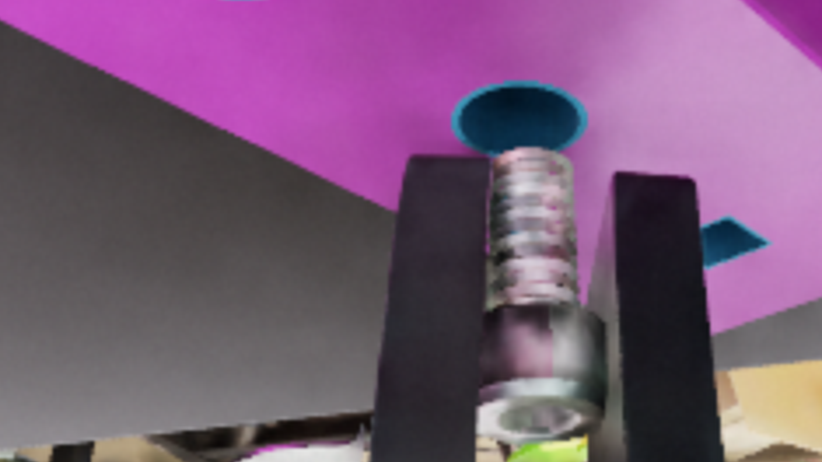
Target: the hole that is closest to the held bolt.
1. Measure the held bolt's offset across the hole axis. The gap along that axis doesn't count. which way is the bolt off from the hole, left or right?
right
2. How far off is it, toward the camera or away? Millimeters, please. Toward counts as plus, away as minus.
+2.3 mm
